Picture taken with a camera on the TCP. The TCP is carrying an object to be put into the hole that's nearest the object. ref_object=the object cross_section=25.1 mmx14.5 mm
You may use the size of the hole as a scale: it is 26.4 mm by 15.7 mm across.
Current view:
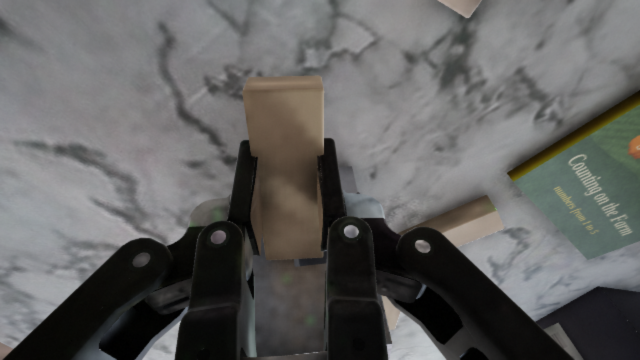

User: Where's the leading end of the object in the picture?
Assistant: x=294, y=247
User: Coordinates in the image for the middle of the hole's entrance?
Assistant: x=322, y=249
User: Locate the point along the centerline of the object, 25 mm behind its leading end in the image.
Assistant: x=292, y=204
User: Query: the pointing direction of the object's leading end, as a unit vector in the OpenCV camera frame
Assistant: [0.00, 0.83, 0.56]
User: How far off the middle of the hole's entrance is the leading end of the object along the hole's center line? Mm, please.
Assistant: 5 mm
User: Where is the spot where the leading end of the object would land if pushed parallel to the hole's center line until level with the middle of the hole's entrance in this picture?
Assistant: x=296, y=253
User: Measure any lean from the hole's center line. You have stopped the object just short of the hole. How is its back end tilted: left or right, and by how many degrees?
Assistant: Right, 6°
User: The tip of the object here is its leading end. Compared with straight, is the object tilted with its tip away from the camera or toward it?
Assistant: It's tilted with its tip toward the camera.
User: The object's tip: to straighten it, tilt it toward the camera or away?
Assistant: Away, by 8°.
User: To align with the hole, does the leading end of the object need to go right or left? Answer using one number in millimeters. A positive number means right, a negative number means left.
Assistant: 12
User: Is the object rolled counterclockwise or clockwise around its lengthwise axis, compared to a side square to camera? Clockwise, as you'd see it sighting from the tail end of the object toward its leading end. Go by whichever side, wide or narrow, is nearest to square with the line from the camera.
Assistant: clockwise
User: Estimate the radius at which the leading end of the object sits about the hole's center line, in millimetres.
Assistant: 12
